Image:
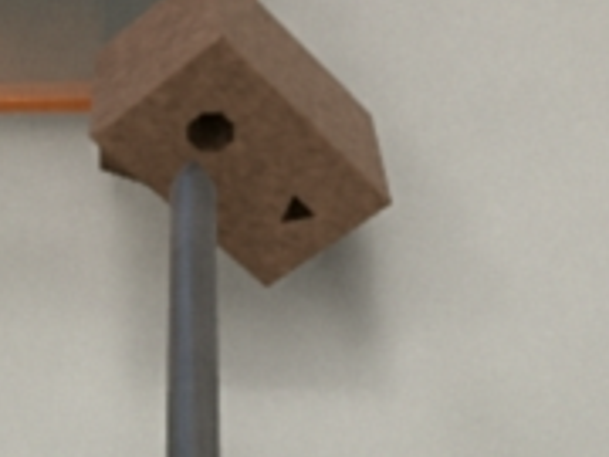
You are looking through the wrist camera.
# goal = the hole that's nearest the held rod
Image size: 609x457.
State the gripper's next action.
Shift the held rod 2.8 mm to the right and 1.8 mm away from the viewer. Then slide it straight in.
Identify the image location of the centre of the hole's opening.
[210, 132]
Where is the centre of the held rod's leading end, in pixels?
[192, 165]
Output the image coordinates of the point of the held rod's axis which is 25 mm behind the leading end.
[192, 270]
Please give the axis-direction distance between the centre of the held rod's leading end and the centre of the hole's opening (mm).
12.0 mm
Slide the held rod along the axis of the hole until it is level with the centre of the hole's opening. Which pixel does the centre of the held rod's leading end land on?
[191, 123]
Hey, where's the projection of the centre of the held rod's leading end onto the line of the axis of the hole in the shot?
[213, 175]
